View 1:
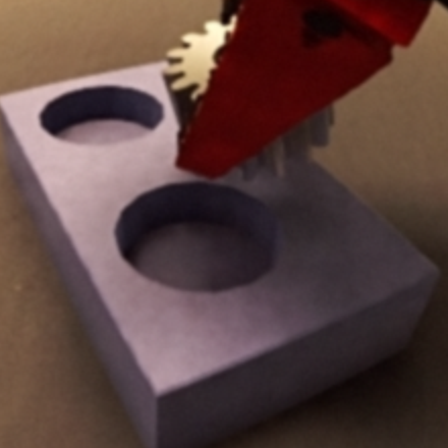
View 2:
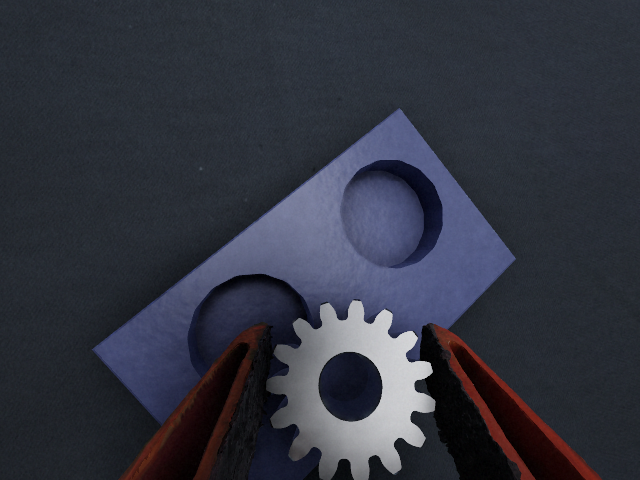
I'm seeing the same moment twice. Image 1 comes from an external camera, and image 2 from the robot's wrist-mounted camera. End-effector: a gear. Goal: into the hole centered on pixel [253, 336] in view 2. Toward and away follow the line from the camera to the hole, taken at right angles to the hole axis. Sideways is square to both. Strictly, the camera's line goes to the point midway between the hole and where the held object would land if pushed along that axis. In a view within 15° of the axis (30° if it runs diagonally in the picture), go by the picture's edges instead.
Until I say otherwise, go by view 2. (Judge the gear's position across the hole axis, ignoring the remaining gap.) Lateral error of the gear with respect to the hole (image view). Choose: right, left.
Right
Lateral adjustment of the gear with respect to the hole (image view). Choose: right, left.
Left
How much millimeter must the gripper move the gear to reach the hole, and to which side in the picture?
21 mm to the left
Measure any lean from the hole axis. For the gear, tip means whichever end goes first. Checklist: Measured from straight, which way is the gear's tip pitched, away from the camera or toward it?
The tip is pitched 17° away from the camera.
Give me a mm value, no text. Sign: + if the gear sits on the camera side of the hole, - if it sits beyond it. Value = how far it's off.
-22
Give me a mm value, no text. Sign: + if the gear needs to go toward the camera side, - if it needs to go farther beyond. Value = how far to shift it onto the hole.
22
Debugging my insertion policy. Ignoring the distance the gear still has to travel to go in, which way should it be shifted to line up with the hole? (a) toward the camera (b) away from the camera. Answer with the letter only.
a
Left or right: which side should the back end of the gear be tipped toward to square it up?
Right
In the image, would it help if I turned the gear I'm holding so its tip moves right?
No
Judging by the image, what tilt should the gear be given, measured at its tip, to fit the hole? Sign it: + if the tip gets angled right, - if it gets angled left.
-5°
